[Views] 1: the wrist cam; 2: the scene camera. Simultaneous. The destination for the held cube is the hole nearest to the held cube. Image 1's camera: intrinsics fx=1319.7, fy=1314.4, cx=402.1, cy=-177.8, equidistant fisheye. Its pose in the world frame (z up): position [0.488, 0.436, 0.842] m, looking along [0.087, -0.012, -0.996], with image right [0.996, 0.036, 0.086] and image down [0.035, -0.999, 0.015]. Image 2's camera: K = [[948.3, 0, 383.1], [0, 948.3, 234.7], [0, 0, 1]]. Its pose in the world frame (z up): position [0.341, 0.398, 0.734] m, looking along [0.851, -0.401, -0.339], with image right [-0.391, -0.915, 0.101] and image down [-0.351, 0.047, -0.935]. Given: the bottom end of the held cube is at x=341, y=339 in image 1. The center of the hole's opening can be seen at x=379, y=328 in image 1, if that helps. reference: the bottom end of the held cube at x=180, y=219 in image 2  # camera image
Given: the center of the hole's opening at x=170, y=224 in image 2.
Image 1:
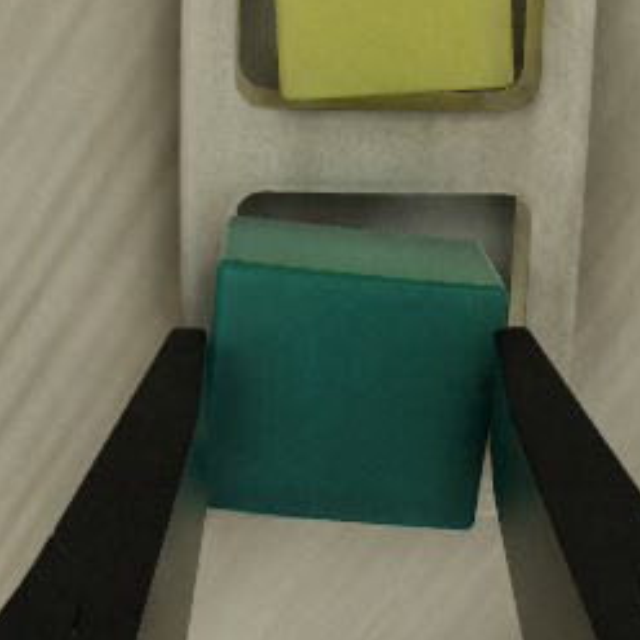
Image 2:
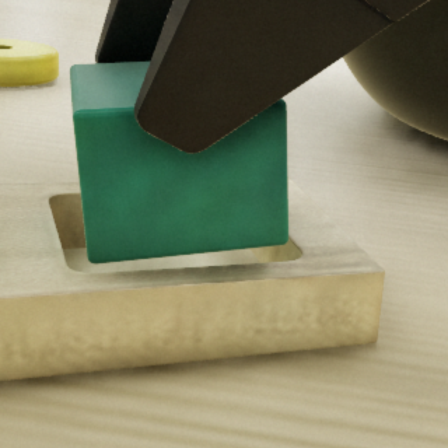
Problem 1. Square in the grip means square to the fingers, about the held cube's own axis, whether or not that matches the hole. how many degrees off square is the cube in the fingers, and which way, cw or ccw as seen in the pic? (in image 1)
6° cw
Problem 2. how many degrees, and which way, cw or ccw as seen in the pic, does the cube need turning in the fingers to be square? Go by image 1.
6° ccw
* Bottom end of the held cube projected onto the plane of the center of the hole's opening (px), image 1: x=340, y=331
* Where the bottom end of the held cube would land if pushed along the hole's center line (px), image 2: x=179, y=234
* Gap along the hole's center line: 2.9 mm
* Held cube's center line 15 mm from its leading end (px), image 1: x=346, y=377
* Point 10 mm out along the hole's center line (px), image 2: x=172, y=171
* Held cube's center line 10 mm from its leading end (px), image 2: x=176, y=165
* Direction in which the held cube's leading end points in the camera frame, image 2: [-0.02, 0.92, 0.38]
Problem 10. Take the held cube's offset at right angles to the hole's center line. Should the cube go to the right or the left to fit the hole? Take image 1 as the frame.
It should go to the right.
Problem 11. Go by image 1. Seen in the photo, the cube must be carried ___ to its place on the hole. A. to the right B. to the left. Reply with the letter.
A
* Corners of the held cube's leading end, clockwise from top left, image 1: x=228, y=212, x=481, y=239, x=450, y=456, x=205, y=433
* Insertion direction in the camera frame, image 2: [-0.10, 0.94, 0.34]
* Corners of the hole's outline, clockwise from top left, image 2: x=46, y=193, x=247, y=187, x=309, y=259, x=68, y=274
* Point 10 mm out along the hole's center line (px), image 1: x=385, y=357
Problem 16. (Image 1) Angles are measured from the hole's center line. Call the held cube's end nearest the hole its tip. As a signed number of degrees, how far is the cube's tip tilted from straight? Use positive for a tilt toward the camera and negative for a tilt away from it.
-5°
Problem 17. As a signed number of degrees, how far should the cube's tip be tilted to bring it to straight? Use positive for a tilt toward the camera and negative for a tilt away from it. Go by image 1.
+5°
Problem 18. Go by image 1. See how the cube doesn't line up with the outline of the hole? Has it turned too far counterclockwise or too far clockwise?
clockwise
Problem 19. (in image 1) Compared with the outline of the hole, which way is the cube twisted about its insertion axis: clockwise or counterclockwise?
It's twisted clockwise.
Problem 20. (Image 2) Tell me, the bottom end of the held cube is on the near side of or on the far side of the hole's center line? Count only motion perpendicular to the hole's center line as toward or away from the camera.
Near side
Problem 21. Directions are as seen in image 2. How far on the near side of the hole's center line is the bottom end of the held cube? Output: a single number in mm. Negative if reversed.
5.0
